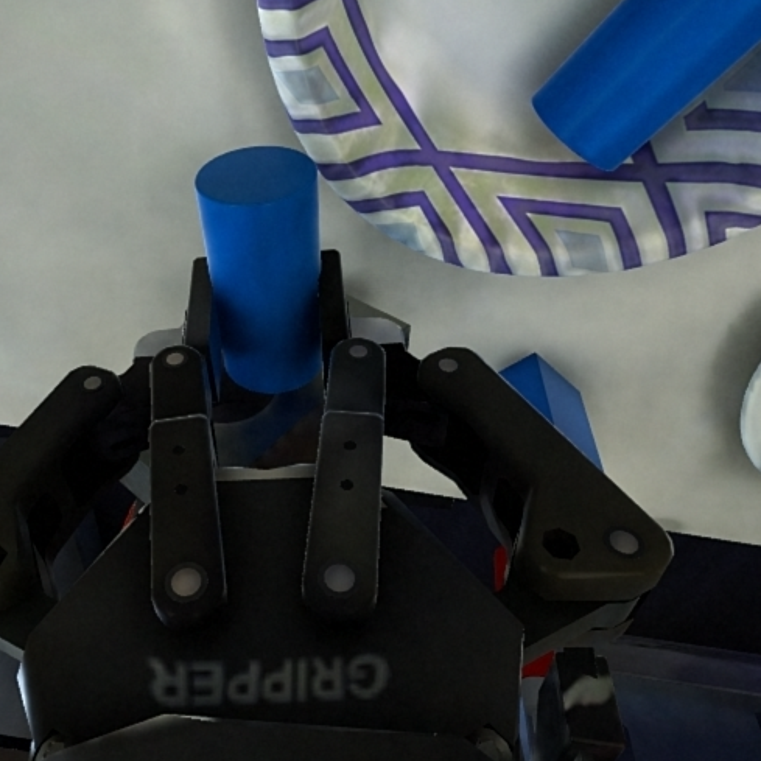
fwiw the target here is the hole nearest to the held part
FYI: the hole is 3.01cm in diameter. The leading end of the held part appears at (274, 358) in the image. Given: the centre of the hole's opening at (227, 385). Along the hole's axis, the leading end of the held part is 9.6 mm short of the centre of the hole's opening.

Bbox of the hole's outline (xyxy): [178, 352, 276, 422]
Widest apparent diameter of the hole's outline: 98 px
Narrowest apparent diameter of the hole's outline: 70 px
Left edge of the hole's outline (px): (178, 391)
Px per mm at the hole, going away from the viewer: 2.3
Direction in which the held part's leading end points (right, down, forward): [0.11, 0.74, 0.67]
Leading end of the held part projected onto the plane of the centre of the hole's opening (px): (275, 381)

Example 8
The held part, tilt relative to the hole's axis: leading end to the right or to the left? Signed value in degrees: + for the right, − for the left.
1

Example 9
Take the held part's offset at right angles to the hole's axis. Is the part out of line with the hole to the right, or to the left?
right

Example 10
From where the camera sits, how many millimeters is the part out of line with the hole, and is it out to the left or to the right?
14.9 mm, to the right

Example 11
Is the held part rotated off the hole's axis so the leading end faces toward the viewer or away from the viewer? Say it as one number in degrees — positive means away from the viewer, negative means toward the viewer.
-1
